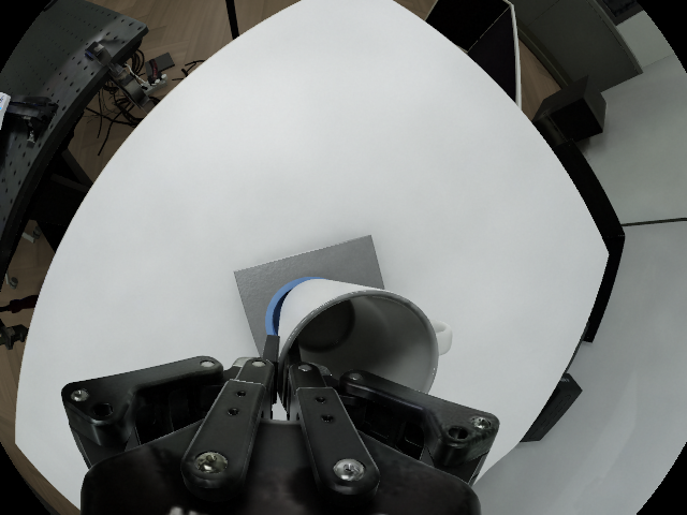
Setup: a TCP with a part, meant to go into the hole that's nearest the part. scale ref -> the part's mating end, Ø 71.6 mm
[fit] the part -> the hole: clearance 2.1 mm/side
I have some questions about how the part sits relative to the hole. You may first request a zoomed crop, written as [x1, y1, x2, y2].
[260, 250, 410, 400]
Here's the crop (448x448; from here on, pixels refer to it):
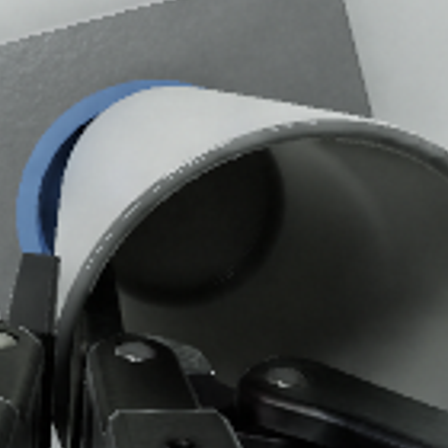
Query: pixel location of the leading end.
(174, 197)
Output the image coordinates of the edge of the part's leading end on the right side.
(282, 191)
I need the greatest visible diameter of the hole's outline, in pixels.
238 px
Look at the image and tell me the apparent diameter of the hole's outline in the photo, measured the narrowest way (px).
229 px
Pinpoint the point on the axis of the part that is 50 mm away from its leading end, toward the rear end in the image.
(209, 243)
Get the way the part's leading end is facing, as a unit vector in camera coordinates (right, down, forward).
[-0.26, -0.02, 0.96]
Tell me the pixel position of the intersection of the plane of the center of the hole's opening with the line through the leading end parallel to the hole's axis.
(173, 194)
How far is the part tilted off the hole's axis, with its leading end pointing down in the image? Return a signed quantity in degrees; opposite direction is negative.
-2.2
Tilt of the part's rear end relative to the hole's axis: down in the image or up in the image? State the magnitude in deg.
down, 2.2 deg
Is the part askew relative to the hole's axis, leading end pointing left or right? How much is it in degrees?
left, 4.2 deg
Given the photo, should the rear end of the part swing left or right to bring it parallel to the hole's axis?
left
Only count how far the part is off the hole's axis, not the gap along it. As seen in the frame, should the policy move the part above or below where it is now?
Below
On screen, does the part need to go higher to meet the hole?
No
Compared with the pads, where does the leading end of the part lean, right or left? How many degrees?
left, 3.7 deg
